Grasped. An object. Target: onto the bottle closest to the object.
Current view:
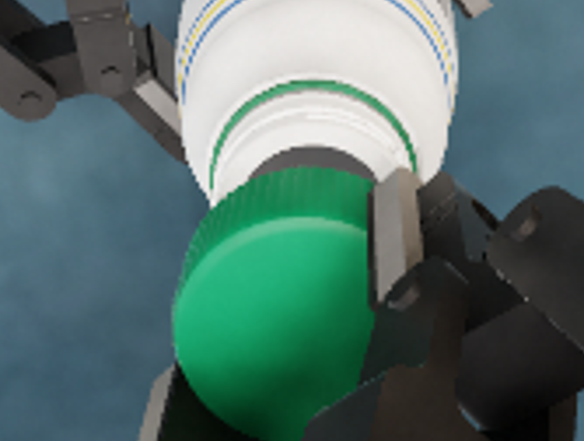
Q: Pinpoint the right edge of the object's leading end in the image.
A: (439, 287)

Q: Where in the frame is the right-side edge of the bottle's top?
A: (413, 217)

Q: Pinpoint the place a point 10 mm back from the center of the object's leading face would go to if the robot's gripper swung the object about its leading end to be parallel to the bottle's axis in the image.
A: (310, 314)

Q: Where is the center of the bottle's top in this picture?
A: (313, 215)

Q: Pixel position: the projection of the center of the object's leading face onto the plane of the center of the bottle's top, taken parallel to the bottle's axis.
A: (312, 249)

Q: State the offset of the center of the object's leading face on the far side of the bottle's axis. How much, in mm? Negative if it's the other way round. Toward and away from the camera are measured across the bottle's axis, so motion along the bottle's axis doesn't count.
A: 6.5

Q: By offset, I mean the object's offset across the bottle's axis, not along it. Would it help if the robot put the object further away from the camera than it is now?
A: No

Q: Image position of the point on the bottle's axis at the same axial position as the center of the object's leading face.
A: (312, 247)

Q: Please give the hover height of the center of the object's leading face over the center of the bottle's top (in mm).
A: 11.4

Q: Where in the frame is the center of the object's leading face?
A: (311, 282)

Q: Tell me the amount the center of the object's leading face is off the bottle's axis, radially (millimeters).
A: 6.5
